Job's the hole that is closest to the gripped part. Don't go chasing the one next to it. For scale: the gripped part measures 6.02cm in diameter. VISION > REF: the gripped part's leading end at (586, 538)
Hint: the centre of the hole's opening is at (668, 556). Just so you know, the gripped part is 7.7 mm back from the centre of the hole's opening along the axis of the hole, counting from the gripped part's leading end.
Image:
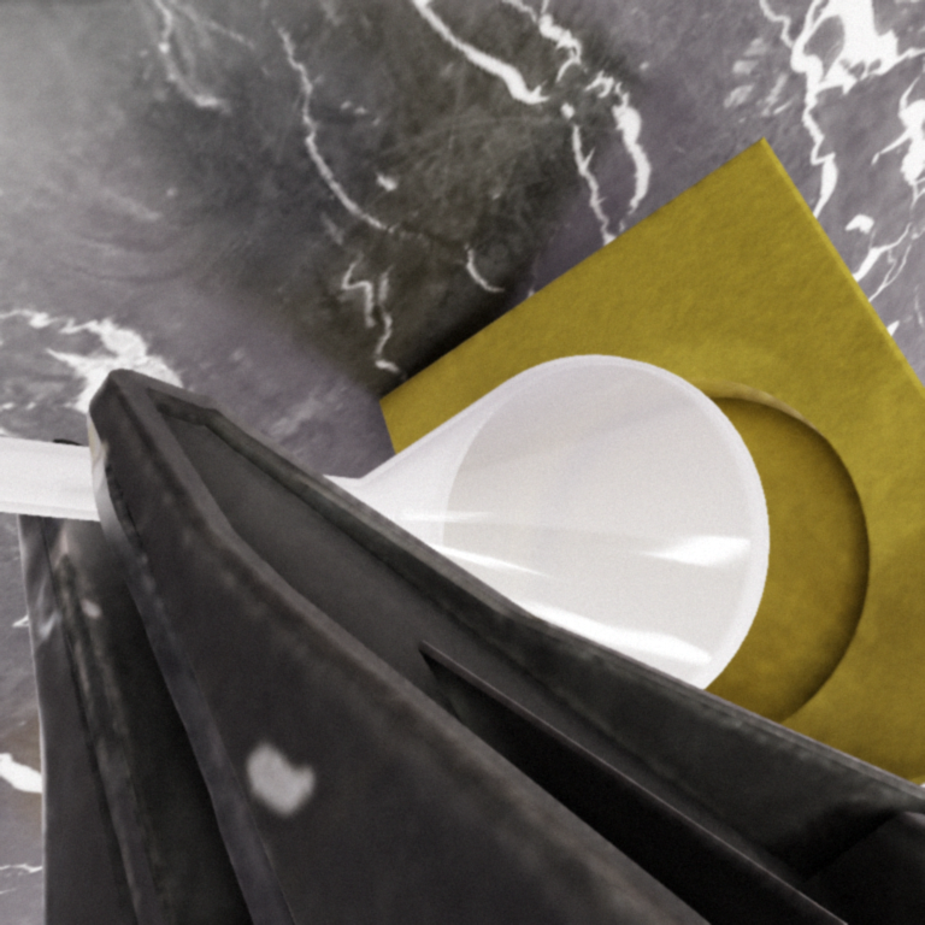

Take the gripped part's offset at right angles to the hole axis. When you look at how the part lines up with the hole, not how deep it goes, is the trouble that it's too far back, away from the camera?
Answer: Yes
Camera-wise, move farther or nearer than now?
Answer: Nearer
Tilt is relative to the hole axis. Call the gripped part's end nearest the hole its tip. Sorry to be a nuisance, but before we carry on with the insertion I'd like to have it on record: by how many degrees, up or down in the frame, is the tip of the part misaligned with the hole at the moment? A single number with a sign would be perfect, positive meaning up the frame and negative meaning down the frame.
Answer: +7°
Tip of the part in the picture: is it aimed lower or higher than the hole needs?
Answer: higher
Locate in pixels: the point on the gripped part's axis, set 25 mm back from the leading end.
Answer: (503, 529)
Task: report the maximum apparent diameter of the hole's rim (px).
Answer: 377
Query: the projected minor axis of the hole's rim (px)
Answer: 357
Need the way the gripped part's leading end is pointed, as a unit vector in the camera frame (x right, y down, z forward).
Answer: [0.58, 0.12, 0.81]
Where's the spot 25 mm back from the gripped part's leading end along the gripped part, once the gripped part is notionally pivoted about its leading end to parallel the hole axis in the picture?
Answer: (508, 509)
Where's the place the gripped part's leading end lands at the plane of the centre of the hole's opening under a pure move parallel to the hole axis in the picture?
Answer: (606, 546)
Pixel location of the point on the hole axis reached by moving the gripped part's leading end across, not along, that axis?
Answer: (650, 548)
